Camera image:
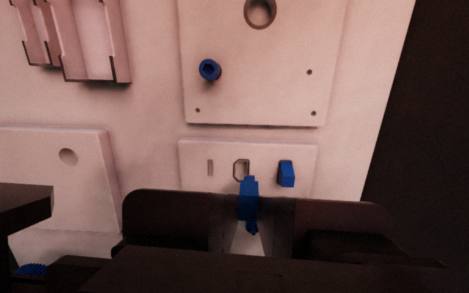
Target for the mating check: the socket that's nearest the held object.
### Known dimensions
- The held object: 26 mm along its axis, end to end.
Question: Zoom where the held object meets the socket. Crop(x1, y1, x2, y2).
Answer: crop(190, 130, 290, 230)
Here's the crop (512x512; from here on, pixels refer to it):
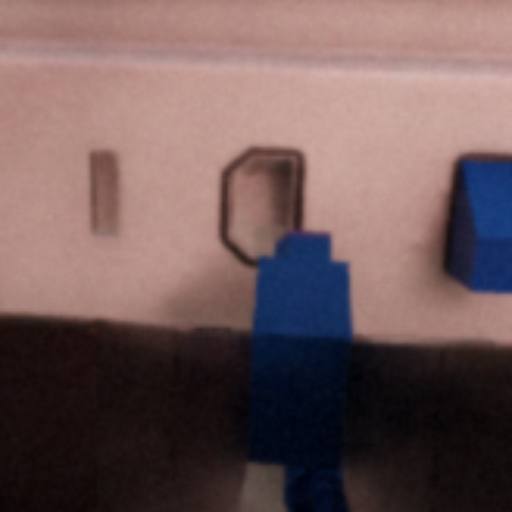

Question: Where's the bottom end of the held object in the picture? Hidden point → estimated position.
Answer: (300, 278)

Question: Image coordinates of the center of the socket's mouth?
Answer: (261, 208)

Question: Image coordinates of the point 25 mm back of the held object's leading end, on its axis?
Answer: (298, 396)

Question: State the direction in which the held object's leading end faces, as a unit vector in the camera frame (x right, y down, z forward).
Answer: [0.08, -0.41, 0.91]

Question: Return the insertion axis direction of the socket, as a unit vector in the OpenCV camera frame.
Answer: [0.06, -0.33, 0.94]

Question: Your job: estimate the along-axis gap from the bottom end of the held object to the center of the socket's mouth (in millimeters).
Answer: 21 mm

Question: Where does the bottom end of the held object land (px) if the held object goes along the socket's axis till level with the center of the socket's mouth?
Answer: (298, 213)

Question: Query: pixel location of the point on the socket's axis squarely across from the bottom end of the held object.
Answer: (258, 272)

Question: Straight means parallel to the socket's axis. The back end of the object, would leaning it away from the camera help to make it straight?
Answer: No

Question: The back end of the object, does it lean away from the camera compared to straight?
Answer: Yes

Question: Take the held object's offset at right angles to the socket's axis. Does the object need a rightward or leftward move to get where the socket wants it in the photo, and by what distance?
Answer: Leftward, 6 mm

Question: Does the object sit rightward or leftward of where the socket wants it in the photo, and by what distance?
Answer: Rightward, 6 mm

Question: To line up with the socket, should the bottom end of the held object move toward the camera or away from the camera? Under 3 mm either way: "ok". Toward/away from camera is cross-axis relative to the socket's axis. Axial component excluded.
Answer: ok
